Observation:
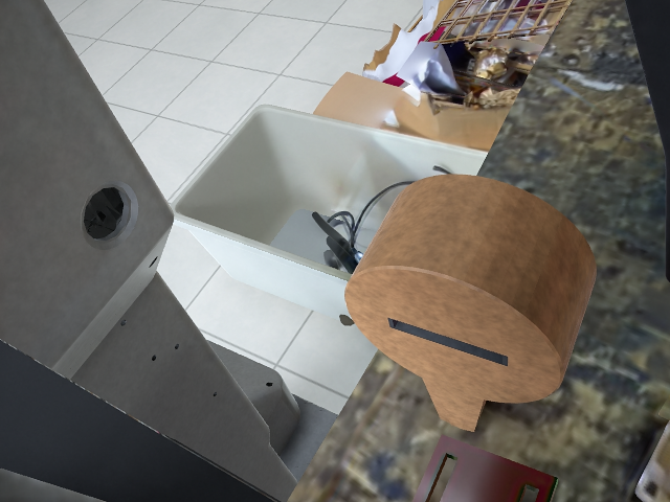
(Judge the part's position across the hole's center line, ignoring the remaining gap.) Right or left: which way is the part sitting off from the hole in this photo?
right
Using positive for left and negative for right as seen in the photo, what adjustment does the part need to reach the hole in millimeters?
+22.1 mm
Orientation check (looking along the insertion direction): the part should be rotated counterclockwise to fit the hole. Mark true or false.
False
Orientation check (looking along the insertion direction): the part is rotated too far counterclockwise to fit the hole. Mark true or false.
True
